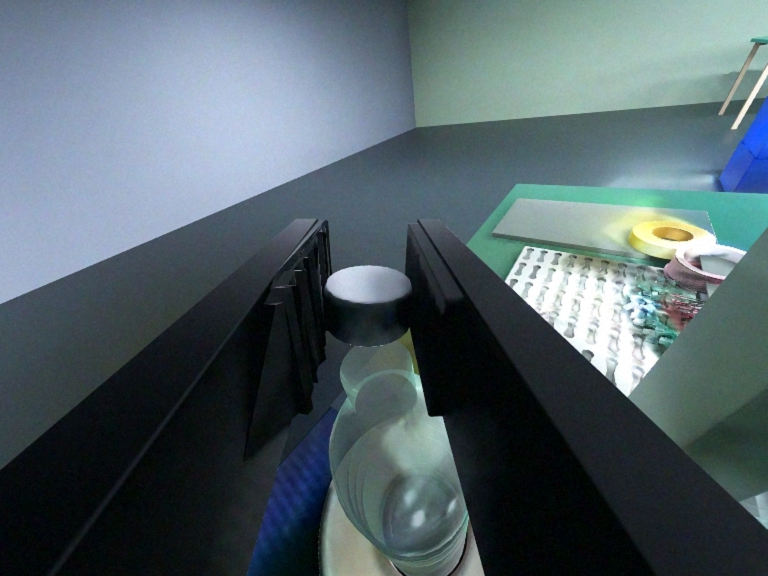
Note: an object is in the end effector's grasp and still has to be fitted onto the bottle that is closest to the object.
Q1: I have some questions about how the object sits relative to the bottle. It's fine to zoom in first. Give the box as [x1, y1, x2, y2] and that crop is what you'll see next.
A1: [250, 260, 440, 450]
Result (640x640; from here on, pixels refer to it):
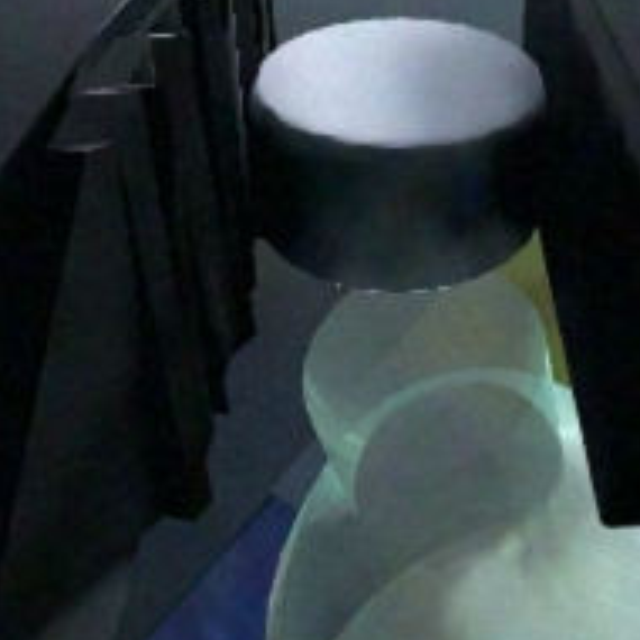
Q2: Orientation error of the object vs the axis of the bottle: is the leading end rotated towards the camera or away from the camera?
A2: towards
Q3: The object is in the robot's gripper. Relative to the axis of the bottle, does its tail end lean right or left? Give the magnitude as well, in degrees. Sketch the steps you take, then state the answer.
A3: Leading end at (400, 210)
10 mm back along its center line: (399, 112)
If it were straight, that would be at (376, 126)
The difference has a component of 26.8 px right
At about 11.92 px/mm, that's 26.8 / 11.92 = 2.2 mm
Its tail end leans asin(2.2 / 10) = 13° that way, so its leading end points left
Answer: 13° right
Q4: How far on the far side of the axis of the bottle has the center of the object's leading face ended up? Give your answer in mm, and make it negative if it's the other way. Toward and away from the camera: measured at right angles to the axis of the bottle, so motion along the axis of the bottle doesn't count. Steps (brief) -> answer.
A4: Leading end at (400, 210), bottle at (423, 355)
Gap along the axis ≈ 9.6 mm
Pushed straight on, it lands at (419, 279)
Its miss has a component of 74.0 px away from the camera
Scale that way ≈ 8.58 px/mm
Offset = 74.0 / 8.58 = 8.6 mm
Answer: +8.6
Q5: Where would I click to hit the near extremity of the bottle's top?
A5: (455, 468)
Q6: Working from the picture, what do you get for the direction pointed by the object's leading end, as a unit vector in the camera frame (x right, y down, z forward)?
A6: [-0.02, 0.89, 0.45]
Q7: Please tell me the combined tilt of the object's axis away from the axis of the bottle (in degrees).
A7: 16
